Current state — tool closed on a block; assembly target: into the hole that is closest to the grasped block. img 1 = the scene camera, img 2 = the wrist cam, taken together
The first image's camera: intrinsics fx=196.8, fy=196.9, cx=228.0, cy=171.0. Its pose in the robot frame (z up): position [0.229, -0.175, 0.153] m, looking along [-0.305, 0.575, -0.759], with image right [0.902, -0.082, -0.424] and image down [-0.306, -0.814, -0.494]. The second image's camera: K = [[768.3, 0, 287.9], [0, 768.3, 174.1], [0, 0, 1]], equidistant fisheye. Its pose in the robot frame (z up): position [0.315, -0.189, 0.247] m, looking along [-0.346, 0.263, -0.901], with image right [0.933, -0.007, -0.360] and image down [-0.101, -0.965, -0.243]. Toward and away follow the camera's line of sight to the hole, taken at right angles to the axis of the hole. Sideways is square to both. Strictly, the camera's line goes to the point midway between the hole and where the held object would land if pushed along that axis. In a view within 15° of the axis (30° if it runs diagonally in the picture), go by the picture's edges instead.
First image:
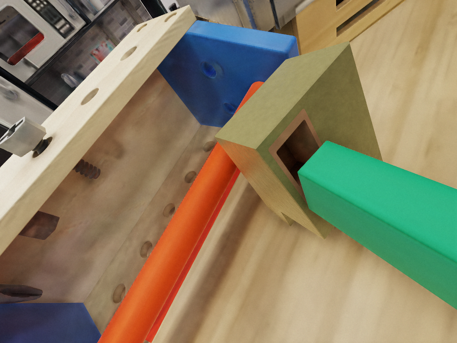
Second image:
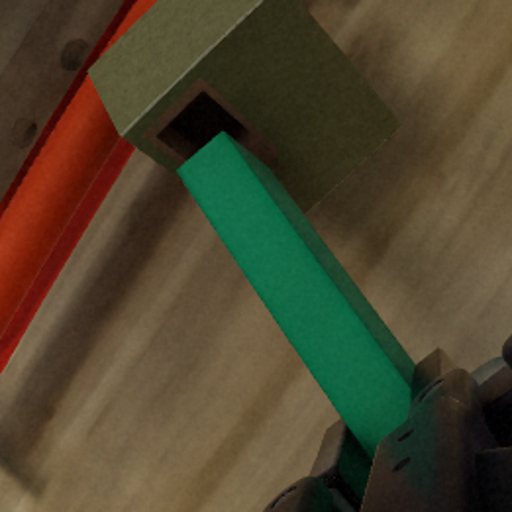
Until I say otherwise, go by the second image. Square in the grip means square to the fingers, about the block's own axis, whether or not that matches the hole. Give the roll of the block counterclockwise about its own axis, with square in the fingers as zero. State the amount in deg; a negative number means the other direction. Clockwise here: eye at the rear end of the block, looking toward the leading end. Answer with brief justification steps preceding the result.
Across its leading end, its midline runs from [202, 187] to [247, 149]
Square in the fingers, that would run from [202, 188] to [247, 149]
So it's rolled about 1° clockwise
So: -1

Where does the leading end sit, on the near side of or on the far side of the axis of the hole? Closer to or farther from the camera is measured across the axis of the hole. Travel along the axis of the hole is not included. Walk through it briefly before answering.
The second image: leading end at [224, 168], hole at [215, 143]
The first image: leading end at [316, 178], hole at [306, 163]
Let g be the gap along the axis, d the offset away from the second image's camera, and s the offset to the right in the second image
s ≈ -1.6 mm
In the second image it looks 6.5 mm out along the axis: 0.67 g + 0.74 d = 6.5
In the first image it looks 4.5 mm across the axis (down is positive): 0.67 d - 0.74 s = 4.5
Solving: g = 4.2 mm, d = 4.9 mm
So: far side

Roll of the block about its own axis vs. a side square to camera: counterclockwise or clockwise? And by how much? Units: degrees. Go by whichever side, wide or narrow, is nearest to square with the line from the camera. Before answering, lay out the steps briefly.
Across its leading end, its midline runs from [202, 187] to [247, 149]
Square to the camera, that would run from [200, 186] to [249, 151]
So it's rolled about 10° counterclockwise
So: 10° counterclockwise

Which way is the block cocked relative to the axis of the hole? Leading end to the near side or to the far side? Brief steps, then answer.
If it were straight, the block would be seen about 44° from end-on
It's seen about 59° from end-on
Its rear end leans 59 - 44 = 15° to the far side, so its leading end points to the near side
So: near side

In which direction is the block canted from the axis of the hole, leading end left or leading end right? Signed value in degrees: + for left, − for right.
1

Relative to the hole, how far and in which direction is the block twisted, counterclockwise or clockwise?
It's twisted 2° clockwise.

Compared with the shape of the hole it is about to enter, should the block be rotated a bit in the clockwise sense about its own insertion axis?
No

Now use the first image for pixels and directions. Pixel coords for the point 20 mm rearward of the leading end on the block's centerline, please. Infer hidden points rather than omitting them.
[374, 210]

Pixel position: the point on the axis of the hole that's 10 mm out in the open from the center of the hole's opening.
[330, 170]

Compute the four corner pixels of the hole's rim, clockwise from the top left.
[304, 118], [331, 171], [309, 199], [275, 152]

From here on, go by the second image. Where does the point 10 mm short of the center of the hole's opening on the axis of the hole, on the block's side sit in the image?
[231, 166]

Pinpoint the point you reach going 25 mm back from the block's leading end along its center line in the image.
[278, 244]

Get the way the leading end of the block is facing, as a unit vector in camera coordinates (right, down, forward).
[-0.53, -0.71, 0.46]

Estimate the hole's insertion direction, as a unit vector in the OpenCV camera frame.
[-0.45, -0.58, 0.68]

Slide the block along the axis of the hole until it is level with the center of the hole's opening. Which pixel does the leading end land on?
[218, 159]

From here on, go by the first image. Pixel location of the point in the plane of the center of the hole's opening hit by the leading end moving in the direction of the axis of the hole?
[307, 175]
